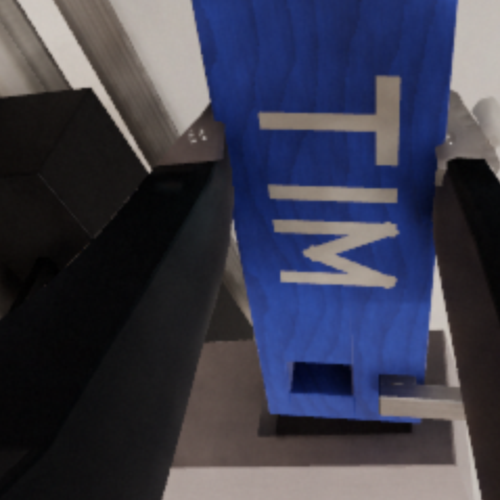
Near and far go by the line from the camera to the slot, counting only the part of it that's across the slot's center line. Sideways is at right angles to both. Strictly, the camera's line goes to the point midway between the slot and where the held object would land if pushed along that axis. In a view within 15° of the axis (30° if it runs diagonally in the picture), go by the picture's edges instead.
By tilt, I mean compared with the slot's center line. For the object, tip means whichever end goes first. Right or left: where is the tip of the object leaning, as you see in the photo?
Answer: left
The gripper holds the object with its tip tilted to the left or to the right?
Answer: The tip is tilted to the left.
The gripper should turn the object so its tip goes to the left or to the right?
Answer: So the tip goes to the right.
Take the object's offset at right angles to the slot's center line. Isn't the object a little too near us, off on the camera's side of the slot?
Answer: Yes
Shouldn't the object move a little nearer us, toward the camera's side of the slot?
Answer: No
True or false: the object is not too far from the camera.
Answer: True
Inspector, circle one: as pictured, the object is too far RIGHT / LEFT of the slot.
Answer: Right
